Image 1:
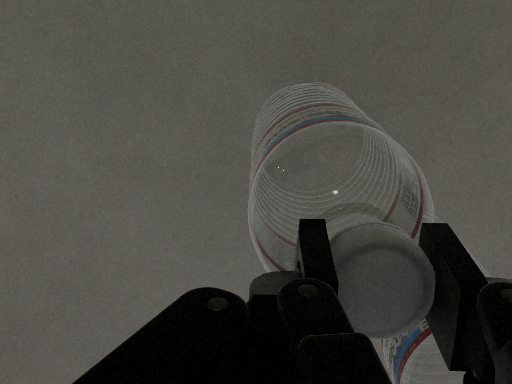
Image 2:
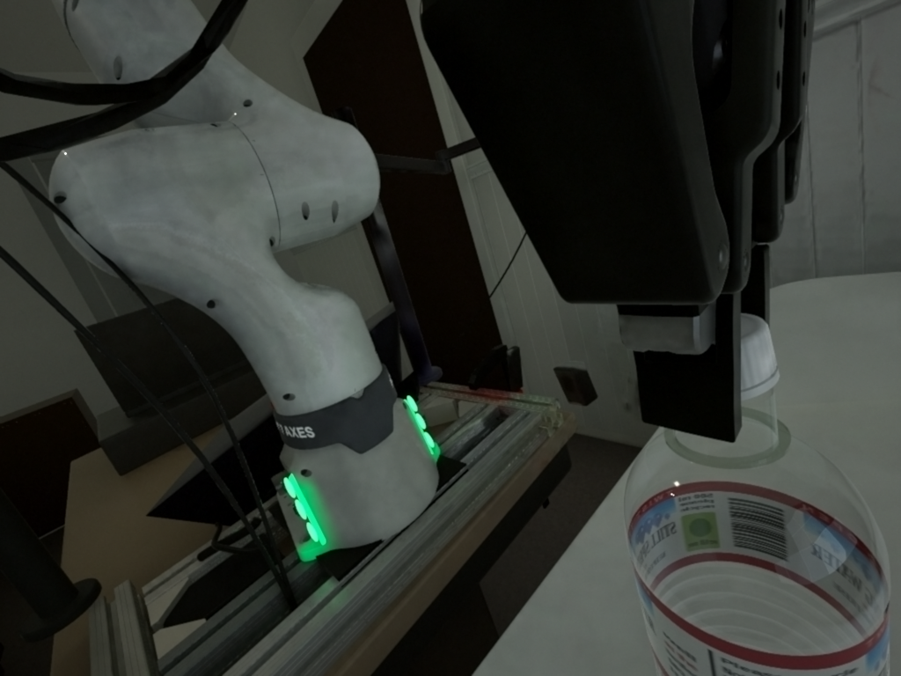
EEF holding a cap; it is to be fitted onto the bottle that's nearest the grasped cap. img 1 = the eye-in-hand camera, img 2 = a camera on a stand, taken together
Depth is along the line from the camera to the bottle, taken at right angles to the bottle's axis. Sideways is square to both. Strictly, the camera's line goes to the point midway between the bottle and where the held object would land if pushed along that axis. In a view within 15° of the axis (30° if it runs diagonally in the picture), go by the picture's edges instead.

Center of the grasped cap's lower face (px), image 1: (370, 270)
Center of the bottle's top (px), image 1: (353, 252)
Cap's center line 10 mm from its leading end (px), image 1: (377, 283)
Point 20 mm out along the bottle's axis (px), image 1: (364, 280)
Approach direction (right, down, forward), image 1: [0.00, -0.28, 0.96]
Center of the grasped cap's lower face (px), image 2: (714, 378)
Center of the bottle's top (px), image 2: (722, 431)
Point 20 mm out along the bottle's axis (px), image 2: (714, 367)
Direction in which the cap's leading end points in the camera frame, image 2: [0.35, 0.91, 0.21]
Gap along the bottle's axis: 15 mm
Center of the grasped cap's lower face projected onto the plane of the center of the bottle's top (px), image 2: (721, 426)
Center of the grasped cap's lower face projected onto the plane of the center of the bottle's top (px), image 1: (361, 249)
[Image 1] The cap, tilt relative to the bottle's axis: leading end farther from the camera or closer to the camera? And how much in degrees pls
Farther, 4 degrees
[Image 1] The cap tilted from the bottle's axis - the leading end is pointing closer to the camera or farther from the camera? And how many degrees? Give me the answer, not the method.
Farther, 4 degrees
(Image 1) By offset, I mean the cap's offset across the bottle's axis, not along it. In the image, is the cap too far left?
No
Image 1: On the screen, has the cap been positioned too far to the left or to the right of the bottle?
It has been positioned too far to the right.
